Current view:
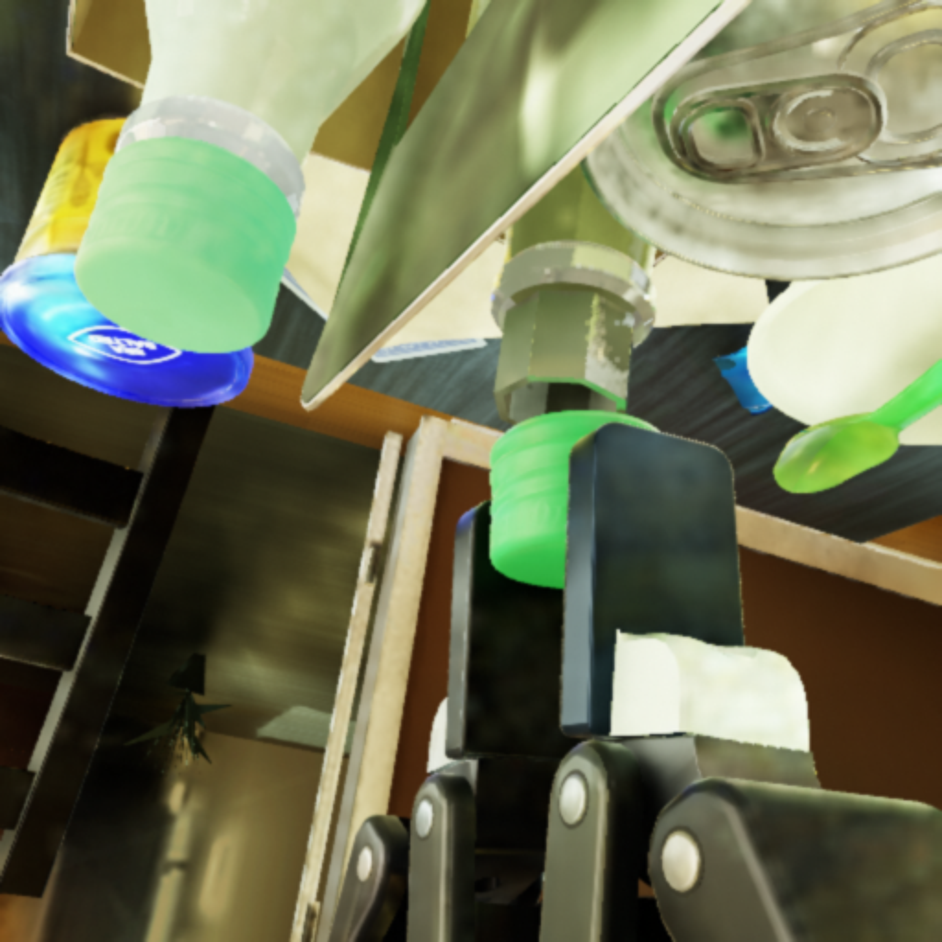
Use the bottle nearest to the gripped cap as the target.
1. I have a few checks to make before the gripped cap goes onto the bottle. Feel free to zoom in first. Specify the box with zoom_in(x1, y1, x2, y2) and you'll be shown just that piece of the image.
zoom_in(480, 300, 830, 650)
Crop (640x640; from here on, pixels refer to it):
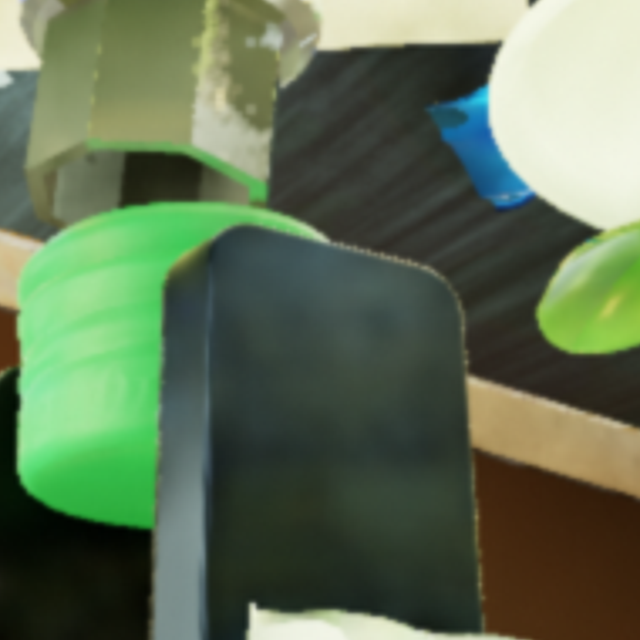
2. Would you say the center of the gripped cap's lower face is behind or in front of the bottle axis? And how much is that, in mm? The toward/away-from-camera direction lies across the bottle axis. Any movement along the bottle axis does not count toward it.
2.7 mm in front
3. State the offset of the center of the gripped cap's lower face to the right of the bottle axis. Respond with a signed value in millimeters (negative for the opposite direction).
+3.5
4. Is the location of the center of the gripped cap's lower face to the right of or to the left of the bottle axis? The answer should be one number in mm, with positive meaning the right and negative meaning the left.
+3.5
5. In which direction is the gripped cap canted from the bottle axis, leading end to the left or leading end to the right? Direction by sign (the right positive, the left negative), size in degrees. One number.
-6
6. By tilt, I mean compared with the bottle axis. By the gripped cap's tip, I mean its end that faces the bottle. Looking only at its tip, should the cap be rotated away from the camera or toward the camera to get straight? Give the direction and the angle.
Away from the camera, 3°
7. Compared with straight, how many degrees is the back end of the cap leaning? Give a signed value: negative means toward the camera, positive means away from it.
+3°
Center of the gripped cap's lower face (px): (184, 264)
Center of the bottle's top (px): (147, 201)
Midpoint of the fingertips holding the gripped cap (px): (204, 346)
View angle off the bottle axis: 62 degrees
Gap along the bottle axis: 6.6 mm
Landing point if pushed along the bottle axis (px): (192, 190)
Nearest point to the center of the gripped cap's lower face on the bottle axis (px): (138, 274)
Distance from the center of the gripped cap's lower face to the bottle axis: 4.4 mm
